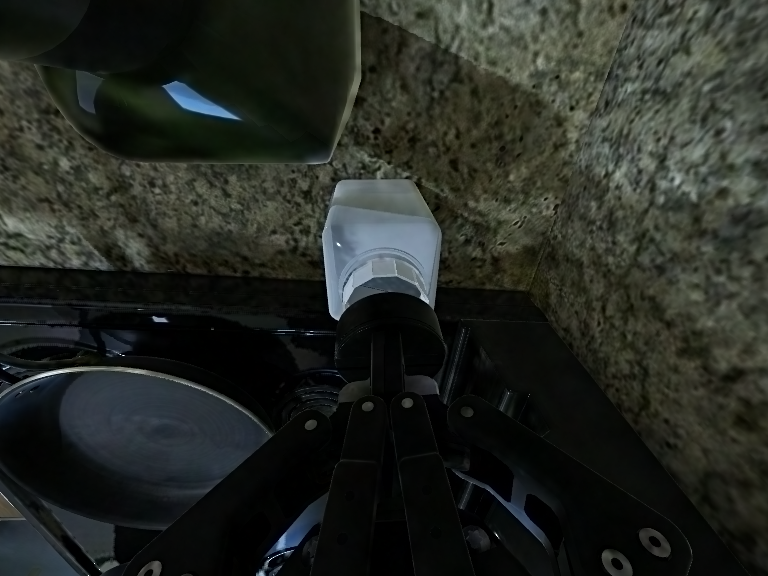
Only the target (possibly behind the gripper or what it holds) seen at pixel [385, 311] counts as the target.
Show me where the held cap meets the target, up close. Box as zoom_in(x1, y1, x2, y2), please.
zoom_in(310, 220, 500, 410)
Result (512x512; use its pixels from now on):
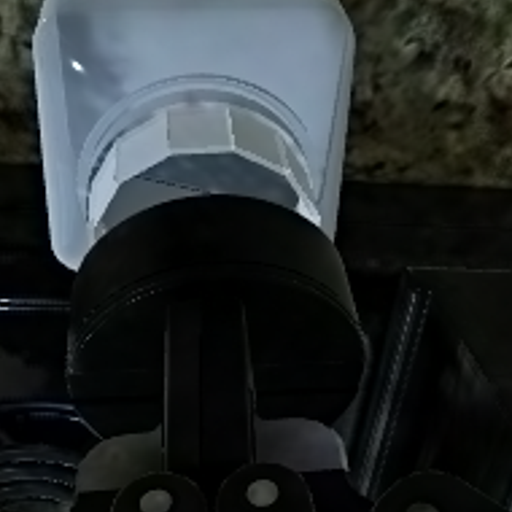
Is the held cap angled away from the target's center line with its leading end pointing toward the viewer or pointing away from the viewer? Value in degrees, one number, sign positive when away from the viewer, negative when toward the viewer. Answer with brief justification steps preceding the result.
If it were straight, the held cap would be seen about 39° from end-on
It's seen about 47° from end-on
Its rear end leans 47 - 39 = 8° away from the viewer, so its leading end points toward the viewer
Final answer: -8
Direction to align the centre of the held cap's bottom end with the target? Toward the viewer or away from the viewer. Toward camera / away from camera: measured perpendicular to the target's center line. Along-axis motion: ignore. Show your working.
Leading end at (209, 297), target at (204, 247)
Gap along the axis ≈ 10.3 mm
Pushed straight on, it lands at (206, 266)
Its miss has a component of 19.2 px away from the viewer
Scale that way ≈ 3.86 px/mm
Offset = 19.2 / 3.86 = 5.0 mm
Final answer: toward
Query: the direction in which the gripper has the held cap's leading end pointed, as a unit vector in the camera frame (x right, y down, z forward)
[-0.07, -0.63, 0.77]
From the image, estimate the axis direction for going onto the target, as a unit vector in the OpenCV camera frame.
[-0.06, -0.52, 0.85]
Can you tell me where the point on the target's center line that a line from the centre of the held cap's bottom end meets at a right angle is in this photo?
(207, 277)
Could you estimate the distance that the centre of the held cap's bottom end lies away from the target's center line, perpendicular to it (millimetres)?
5.0
